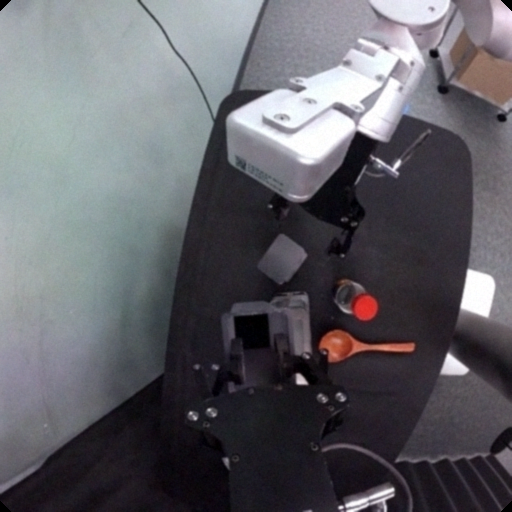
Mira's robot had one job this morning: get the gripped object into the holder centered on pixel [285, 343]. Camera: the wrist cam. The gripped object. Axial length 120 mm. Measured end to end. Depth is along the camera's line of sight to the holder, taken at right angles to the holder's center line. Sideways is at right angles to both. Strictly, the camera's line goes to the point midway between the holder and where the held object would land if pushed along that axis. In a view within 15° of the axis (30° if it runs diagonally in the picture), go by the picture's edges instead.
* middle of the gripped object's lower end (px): (251,325)
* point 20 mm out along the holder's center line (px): (283,349)
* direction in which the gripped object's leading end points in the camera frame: [-0.07, 0.11, 0.99]
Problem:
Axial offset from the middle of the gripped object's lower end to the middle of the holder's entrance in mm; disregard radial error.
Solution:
Hard to tell from this far: probably 0 to 25 mm. A closer look would help.
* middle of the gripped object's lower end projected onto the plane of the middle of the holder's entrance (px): (252,324)
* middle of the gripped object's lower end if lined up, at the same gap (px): (284,345)
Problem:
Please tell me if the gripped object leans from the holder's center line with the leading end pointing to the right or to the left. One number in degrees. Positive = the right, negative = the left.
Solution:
-12
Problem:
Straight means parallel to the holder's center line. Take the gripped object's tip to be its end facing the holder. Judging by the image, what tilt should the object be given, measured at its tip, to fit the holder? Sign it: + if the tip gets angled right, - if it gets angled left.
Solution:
12°
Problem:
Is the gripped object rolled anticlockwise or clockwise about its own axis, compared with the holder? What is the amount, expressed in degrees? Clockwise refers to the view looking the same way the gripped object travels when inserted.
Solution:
0°
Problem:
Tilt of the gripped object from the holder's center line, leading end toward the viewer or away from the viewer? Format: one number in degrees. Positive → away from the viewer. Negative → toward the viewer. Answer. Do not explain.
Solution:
11
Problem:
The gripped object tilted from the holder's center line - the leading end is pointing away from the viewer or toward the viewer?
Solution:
away
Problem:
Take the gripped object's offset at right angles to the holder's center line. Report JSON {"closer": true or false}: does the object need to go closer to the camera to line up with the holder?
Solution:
{"closer": false}
